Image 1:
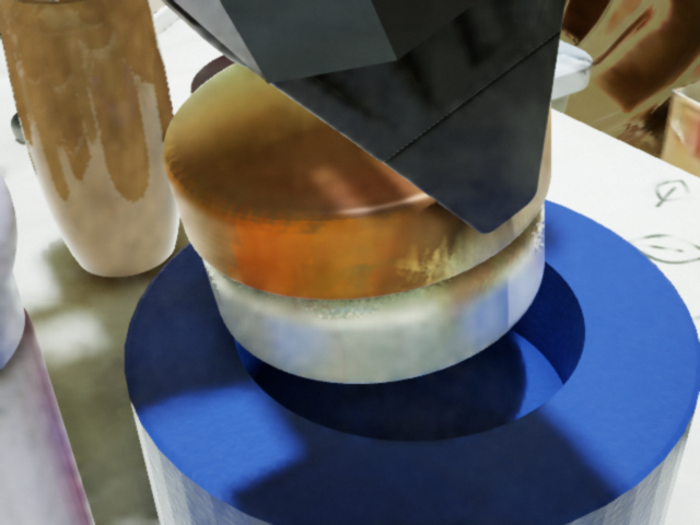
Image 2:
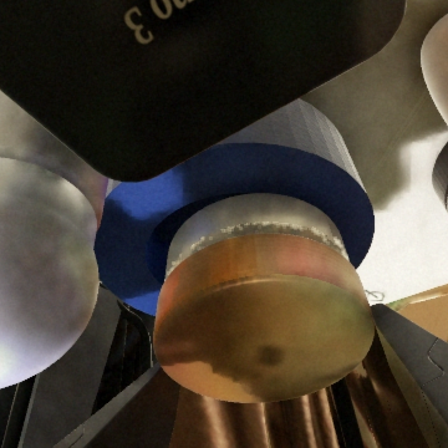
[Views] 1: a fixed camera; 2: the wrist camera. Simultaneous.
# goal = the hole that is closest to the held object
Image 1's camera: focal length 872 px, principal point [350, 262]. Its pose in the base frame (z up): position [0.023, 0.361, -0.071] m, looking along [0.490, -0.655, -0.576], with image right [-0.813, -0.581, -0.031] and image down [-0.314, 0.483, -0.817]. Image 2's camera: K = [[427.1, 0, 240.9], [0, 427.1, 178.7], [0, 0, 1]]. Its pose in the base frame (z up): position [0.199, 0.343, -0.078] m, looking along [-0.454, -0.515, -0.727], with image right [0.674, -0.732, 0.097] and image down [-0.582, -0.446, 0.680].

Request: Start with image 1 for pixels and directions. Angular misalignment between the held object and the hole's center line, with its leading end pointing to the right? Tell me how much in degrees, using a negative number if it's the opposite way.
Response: +6.3
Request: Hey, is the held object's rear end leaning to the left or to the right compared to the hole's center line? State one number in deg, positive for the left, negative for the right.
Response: +6.3
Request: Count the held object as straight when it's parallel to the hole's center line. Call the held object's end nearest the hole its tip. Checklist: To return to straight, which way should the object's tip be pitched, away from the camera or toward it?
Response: The tip should be pitched 3.7° toward the camera.
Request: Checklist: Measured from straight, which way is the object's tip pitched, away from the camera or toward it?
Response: The tip is pitched 3.7° away from the camera.
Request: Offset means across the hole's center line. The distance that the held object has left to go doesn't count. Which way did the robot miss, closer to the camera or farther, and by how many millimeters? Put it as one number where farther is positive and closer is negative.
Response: +6.9 mm
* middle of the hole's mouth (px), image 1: [407, 312]
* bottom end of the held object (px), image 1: [378, 266]
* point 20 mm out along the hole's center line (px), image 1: [408, 231]
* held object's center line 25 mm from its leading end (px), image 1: [362, 166]
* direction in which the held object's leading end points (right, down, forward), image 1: [0.14, 0.77, 0.62]
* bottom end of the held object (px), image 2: [255, 260]
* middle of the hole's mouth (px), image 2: [234, 255]
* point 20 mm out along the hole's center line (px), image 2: [239, 298]
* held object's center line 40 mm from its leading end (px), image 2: [265, 353]
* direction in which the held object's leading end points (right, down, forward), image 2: [-0.05, -0.59, 0.81]
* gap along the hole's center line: 6.8 mm
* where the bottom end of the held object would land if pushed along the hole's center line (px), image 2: [253, 246]
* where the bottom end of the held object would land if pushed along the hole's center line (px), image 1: [378, 292]
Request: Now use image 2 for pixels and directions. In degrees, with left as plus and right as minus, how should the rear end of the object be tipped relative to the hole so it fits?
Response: -2.0°
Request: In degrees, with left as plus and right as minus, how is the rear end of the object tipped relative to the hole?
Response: +2.0°
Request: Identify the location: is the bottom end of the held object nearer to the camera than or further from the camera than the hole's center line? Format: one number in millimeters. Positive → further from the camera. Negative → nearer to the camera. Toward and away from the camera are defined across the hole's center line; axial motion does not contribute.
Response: -4.2
